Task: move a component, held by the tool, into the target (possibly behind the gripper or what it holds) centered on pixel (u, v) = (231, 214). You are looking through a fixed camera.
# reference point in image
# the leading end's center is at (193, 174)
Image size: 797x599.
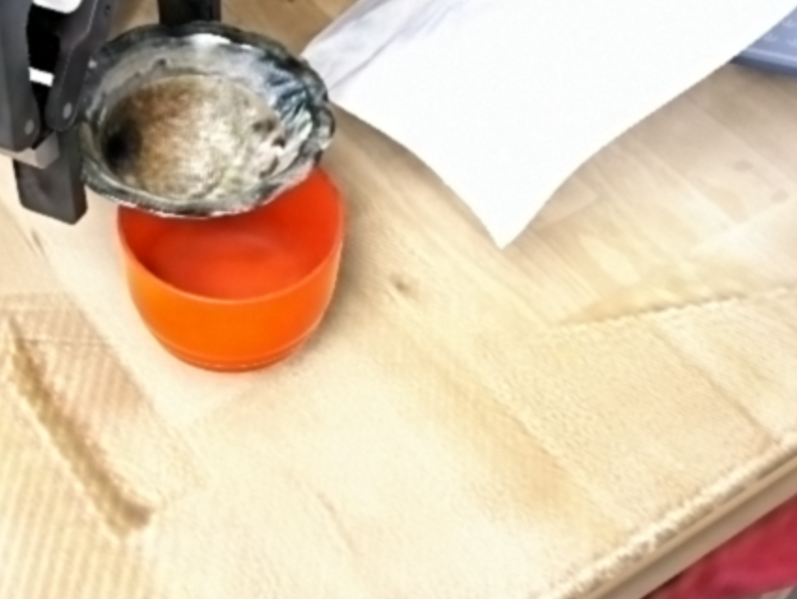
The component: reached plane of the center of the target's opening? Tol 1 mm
Yes
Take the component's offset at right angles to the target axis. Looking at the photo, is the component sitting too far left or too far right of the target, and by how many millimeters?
Too far left, 12.2 mm
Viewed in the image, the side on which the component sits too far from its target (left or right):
Left
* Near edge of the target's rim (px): (233, 298)
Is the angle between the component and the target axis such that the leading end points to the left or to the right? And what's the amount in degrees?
1 deg left
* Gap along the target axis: 0.7 mm
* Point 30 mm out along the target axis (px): (231, 148)
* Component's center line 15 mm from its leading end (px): (194, 142)
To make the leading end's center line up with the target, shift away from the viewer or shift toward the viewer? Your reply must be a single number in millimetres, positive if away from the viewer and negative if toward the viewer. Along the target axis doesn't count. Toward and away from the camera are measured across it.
-17.4
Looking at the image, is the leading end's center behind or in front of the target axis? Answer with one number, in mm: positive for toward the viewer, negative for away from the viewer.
-17.4
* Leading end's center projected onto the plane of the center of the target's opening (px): (193, 176)
